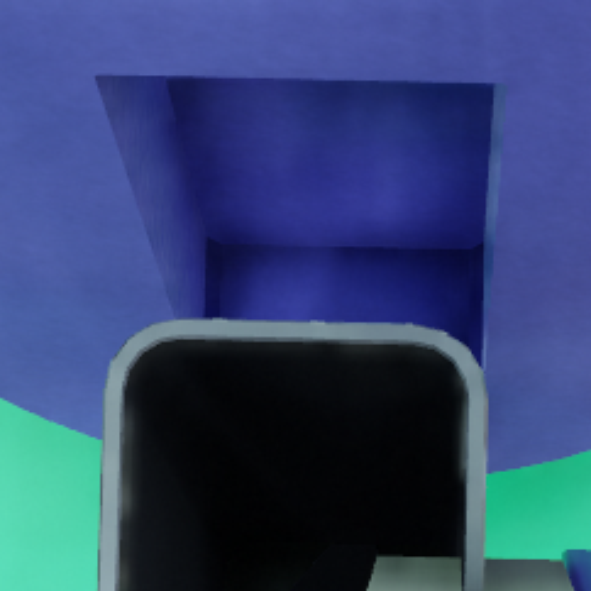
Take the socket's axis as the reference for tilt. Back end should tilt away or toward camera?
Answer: toward
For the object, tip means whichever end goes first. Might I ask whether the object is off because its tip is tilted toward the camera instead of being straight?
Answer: Yes
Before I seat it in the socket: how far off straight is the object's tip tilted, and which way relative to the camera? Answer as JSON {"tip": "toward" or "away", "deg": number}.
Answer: {"tip": "toward", "deg": 4}
